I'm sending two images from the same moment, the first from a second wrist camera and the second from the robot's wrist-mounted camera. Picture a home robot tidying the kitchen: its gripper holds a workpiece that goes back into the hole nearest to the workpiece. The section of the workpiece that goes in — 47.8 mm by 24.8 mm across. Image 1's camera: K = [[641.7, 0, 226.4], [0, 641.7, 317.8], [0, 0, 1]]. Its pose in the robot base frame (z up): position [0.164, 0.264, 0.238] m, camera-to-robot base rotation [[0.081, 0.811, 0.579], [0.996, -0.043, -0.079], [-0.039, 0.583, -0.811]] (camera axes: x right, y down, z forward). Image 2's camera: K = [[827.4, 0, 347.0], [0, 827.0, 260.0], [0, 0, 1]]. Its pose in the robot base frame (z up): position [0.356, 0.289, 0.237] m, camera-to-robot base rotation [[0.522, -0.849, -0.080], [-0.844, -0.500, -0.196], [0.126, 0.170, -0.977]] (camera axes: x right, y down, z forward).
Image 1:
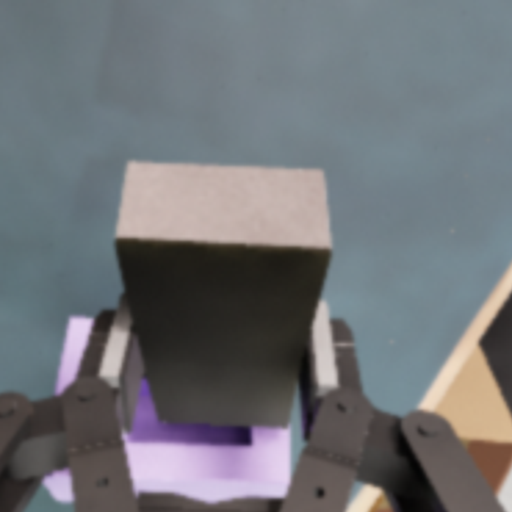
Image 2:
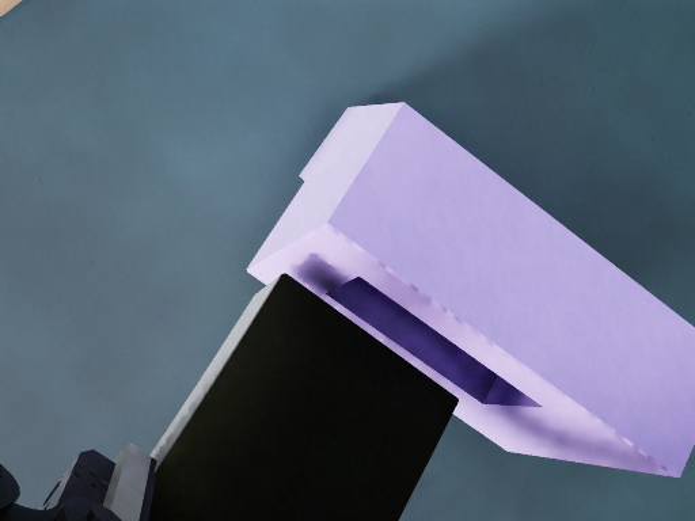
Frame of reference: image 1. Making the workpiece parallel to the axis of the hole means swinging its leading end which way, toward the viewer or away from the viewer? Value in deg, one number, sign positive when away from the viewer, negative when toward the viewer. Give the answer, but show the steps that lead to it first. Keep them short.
Leading end at (225, 394)
50 mm back along its center line: (225, 331)
If it were straight, that would be at (223, 322)
The difference has a component of 8.5 px toward the viewer
At about 2.75 px/mm, that's 8.5 / 2.75 = 3.1 mm
Its tail end leans asin(3.1 / 50) = 4° that way, so its leading end points away from the viewer
So: -4

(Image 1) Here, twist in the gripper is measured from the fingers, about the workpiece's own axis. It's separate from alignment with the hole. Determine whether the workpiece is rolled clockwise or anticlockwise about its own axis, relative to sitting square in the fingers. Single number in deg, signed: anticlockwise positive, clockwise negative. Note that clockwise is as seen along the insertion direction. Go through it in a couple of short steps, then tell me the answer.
Across its leading end, its midline runs from (162, 390) to (288, 397)
Square in the fingers, that would run from (161, 391) to (288, 396)
So it's rolled about 1° clockwise
So: -1

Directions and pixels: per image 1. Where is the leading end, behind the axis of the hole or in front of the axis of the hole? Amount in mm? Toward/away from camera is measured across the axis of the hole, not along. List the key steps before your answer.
Image 1: leading end at (225, 394), hole at (187, 410)
Image 2: leading end at (352, 342), hole at (427, 346)
Let g be the gap along the axis, d the offset away from image 1's camera, and s the offset to the right in image 1
s ≈ 14.8 mm
In image 1 it looks 3.9 mm out along the axis: 0.42 g + 0.9 d - 0.06 s = 3.9
In image 2 it looks 7.4 mm out along the axis: 0.97 g + 0.25 d - 0.06 s = 7.4
Solving: g = 8.2 mm, d = 1.5 mm
So: 1.5 mm behind

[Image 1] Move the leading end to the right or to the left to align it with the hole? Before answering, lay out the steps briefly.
Leading end at (225, 394), hole at (187, 410)
Gap along the axis ≈ 8.2 mm
Pushed straight in, it lands at (225, 403)
Its miss has a component of 38.6 px to the right
Scale that way ≈ 2.6 px/mm
Offset = 38.6 / 2.6 = 14.8 mm
So: Left

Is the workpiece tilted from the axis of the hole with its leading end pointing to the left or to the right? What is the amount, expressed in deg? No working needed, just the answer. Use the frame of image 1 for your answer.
0°

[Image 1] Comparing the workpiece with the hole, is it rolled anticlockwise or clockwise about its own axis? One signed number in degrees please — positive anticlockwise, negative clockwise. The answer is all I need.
-1

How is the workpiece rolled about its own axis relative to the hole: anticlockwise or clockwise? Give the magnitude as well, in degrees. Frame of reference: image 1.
1° clockwise
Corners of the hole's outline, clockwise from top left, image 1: (126, 377), (253, 381), (252, 446), (117, 442)
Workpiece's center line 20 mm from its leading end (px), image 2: (306, 419)
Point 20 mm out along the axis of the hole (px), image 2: (383, 423)
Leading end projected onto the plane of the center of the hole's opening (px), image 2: (370, 311)

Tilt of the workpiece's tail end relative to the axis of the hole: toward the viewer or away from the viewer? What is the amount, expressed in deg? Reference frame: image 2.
4° toward

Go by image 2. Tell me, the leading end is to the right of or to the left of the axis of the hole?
Left
